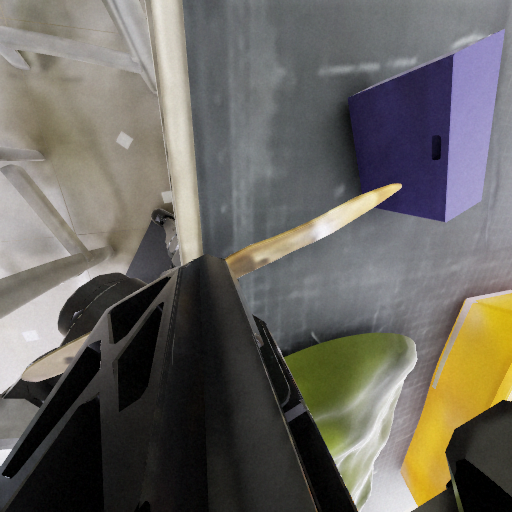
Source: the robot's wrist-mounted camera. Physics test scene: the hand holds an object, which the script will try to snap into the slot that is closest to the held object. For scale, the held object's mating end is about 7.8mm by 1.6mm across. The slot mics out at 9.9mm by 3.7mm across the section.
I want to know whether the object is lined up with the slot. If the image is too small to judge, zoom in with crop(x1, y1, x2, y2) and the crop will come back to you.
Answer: crop(272, 30, 512, 270)
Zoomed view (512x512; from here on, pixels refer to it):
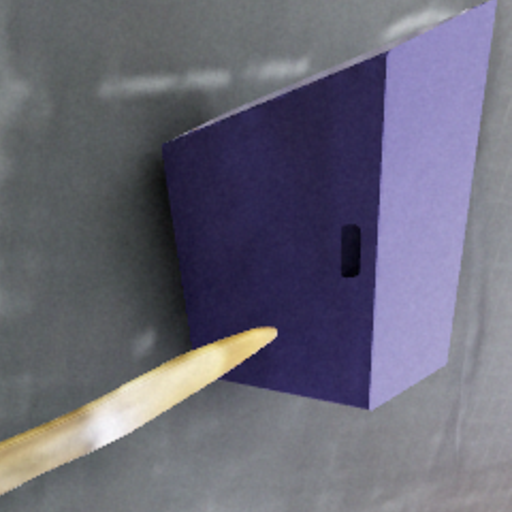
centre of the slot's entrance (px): [350, 251]
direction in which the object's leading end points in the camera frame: [0.88, -0.46, -0.06]
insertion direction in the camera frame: [0.86, -0.49, 0.12]
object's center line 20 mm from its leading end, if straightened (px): [184, 383]
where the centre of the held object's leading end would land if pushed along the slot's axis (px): [399, 260]
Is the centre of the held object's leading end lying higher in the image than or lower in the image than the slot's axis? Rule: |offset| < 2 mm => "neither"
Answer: lower
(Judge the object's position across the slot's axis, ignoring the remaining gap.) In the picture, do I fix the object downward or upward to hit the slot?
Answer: Fix it upward in the picture.
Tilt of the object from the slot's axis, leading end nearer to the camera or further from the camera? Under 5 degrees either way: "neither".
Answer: nearer
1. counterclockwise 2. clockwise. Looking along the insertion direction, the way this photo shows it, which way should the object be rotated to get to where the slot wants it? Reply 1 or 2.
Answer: 1
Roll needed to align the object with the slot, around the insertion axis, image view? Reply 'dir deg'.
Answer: ccw 23.5
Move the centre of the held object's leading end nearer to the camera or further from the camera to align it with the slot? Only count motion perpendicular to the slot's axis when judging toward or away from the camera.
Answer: further
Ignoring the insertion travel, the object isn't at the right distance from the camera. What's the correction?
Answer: Move it farther from the camera.
